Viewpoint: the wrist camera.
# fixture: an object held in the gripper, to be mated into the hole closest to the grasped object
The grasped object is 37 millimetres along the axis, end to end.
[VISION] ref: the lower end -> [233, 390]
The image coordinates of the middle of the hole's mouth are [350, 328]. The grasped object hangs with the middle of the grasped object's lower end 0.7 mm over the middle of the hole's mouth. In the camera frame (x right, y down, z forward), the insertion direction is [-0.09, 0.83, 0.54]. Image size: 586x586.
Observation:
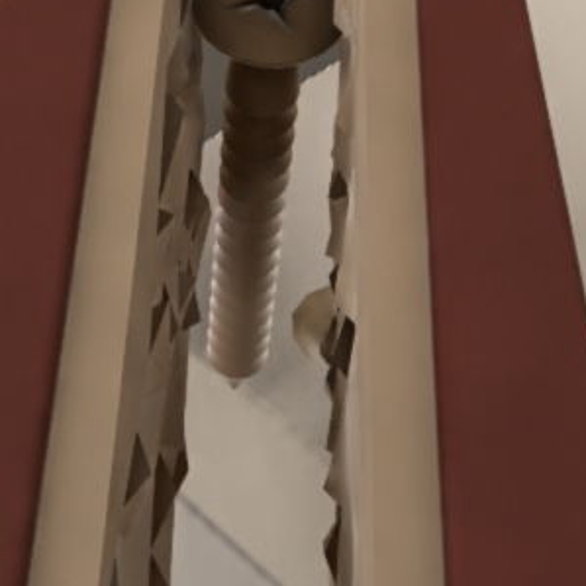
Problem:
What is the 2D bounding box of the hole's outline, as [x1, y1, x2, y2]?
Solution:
[301, 290, 400, 367]

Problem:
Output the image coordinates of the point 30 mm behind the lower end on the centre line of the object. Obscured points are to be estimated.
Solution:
[262, 87]

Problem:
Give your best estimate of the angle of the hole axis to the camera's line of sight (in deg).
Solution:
43 deg

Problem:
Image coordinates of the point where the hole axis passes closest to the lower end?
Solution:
[352, 320]

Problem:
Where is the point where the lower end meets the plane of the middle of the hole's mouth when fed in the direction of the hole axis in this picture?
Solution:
[232, 398]

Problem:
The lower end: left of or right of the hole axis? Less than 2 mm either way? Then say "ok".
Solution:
Left

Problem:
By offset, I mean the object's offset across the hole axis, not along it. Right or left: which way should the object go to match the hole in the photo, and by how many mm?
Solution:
Right, 7 mm

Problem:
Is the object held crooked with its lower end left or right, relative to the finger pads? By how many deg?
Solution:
Left, 4 deg

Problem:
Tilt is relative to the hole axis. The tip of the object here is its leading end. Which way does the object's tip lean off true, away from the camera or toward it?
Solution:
Away

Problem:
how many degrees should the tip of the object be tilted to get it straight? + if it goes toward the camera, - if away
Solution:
+13°

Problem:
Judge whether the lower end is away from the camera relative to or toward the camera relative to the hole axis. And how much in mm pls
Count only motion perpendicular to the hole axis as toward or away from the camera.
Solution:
Toward, 7 mm

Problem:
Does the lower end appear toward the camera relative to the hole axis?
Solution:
Yes
